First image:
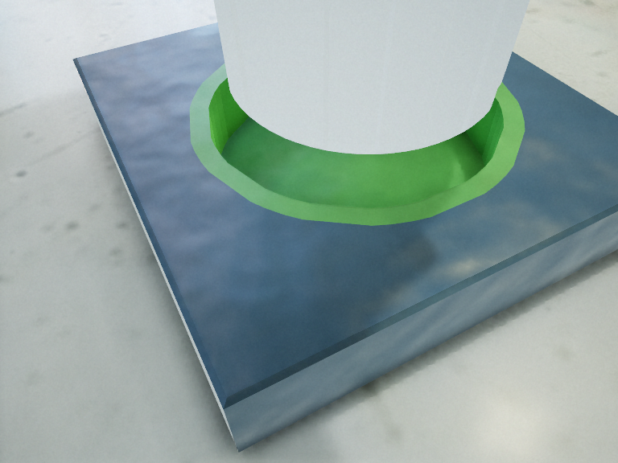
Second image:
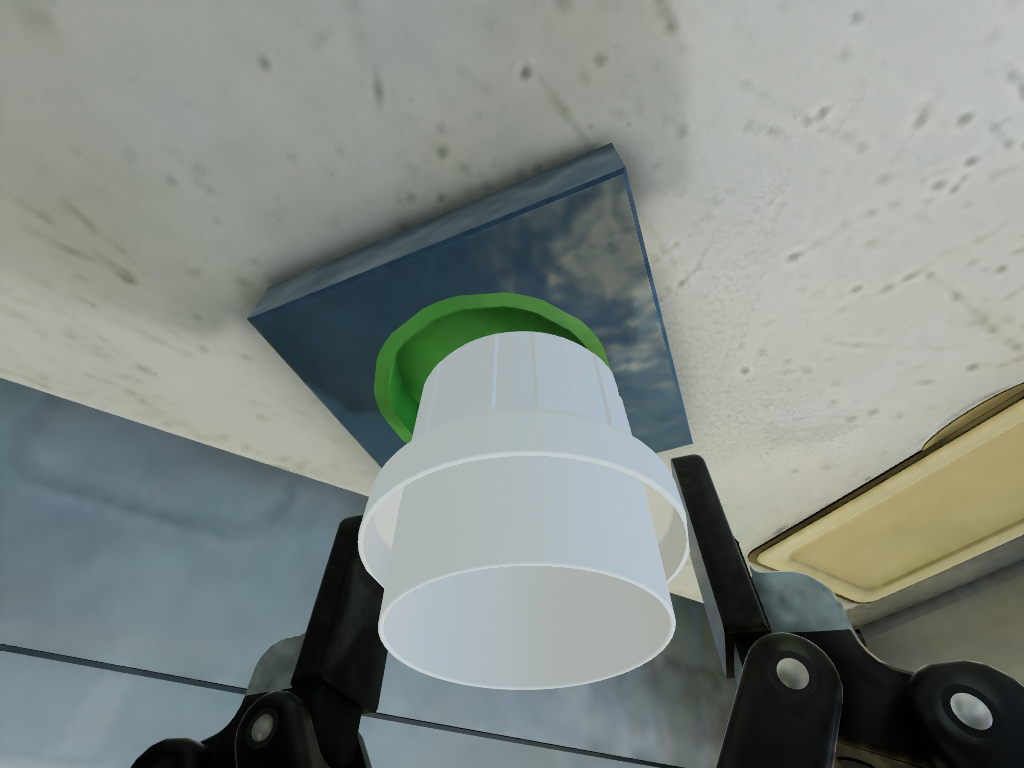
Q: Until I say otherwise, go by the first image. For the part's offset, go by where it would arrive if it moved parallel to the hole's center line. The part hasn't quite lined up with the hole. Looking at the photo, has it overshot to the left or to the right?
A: It has overshot to the right.

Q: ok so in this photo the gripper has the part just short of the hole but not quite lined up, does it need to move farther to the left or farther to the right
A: farther to the left

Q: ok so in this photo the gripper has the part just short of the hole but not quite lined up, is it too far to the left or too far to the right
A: too far to the right

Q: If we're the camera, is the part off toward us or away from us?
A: away from us
